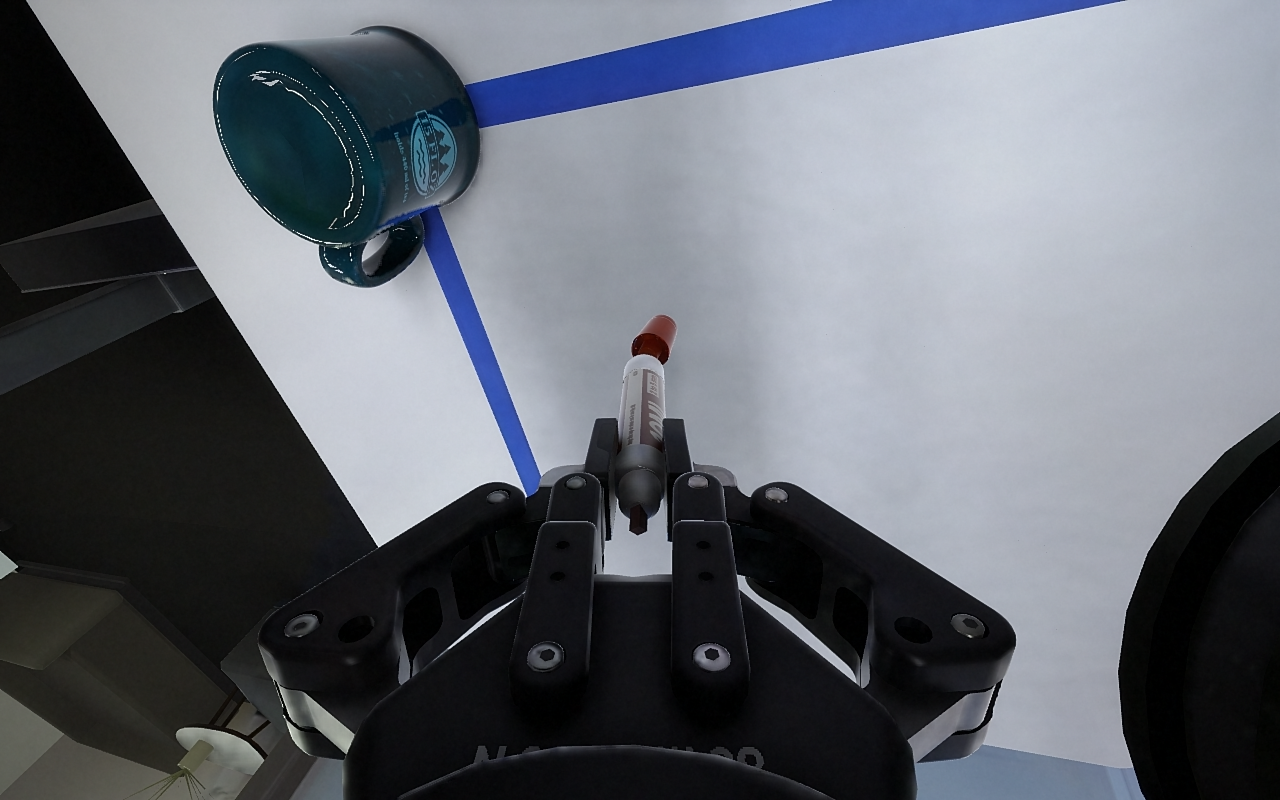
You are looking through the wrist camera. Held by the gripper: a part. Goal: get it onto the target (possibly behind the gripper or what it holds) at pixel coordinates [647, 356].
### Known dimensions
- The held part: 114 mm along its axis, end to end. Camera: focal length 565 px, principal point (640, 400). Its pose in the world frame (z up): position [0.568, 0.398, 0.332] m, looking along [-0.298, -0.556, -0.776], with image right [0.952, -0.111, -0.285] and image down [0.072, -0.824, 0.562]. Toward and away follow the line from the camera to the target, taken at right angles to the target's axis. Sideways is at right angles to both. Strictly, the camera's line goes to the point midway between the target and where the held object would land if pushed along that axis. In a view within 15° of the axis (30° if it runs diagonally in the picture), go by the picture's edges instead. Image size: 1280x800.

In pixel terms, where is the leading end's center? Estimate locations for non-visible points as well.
(643, 372)
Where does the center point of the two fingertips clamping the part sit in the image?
(639, 445)
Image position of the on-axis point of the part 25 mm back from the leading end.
(643, 395)
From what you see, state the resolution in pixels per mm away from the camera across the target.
1.8
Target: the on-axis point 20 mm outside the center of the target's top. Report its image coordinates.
(634, 380)
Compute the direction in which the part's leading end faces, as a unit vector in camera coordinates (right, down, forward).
[0.02, -0.41, 0.91]
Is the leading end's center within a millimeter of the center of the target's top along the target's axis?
no
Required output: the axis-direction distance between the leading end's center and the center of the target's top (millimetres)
9.1 mm
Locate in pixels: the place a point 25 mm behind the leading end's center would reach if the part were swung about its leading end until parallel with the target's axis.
(626, 405)
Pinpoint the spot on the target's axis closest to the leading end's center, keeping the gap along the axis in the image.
(641, 367)
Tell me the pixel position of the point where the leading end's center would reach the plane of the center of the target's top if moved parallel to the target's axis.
(649, 362)
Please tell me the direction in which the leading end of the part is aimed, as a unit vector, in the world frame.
[-0.28, -0.17, -0.94]
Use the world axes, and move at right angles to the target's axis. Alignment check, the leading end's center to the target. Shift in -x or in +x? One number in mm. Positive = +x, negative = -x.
-0.9
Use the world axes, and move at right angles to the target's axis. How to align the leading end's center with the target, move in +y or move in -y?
+y
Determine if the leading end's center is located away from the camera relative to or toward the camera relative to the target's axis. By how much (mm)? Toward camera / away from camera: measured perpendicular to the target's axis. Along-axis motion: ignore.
away, 2.1 mm
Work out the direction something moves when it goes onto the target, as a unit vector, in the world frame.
[0.00, 0.00, -1.00]
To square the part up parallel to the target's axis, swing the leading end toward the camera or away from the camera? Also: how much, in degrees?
toward, 17.0 degrees
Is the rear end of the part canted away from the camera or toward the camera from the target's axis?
toward
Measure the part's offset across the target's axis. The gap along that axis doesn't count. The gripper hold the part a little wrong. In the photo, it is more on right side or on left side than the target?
Right side
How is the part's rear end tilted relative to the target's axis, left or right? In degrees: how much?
right, 9.2 degrees
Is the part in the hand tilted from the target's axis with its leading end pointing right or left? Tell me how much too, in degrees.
left, 9.2 degrees
